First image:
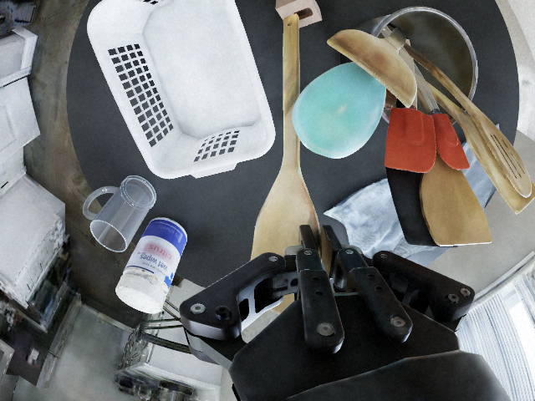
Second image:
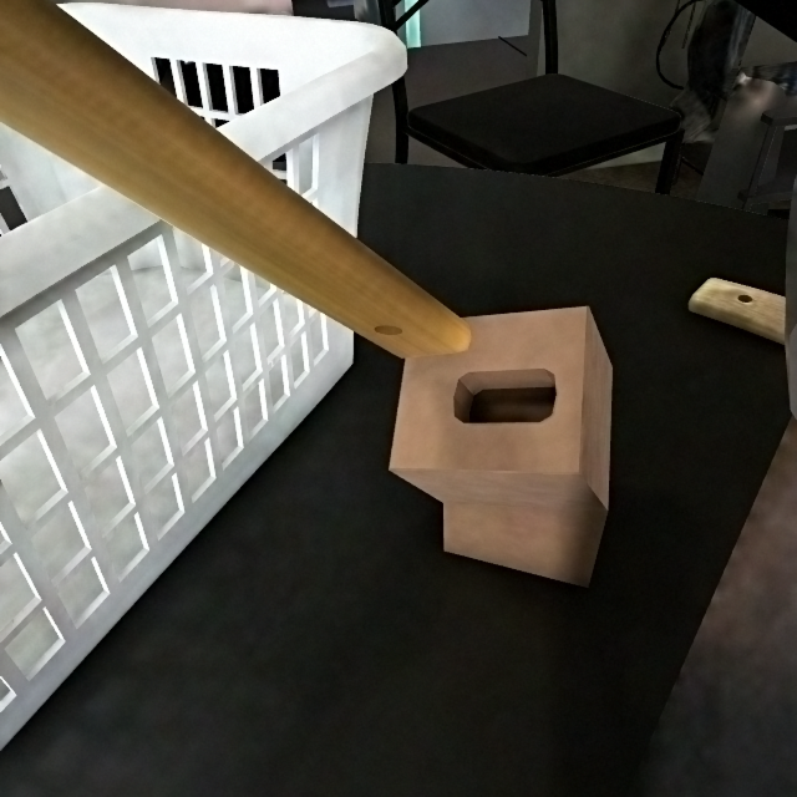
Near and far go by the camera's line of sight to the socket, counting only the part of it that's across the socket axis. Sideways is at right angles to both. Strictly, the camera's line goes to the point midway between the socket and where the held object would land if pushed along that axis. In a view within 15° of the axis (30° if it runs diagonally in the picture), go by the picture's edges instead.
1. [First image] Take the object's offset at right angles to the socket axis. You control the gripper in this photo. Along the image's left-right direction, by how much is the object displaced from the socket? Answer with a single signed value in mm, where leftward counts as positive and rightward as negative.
+14.8 mm
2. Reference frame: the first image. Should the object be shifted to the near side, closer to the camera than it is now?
No
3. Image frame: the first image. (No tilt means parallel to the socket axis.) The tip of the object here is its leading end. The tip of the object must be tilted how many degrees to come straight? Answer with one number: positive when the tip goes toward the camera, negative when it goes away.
-8°
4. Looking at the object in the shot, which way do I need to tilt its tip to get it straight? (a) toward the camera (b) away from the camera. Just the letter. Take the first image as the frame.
b
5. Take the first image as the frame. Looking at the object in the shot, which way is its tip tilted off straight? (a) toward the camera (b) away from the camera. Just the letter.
a
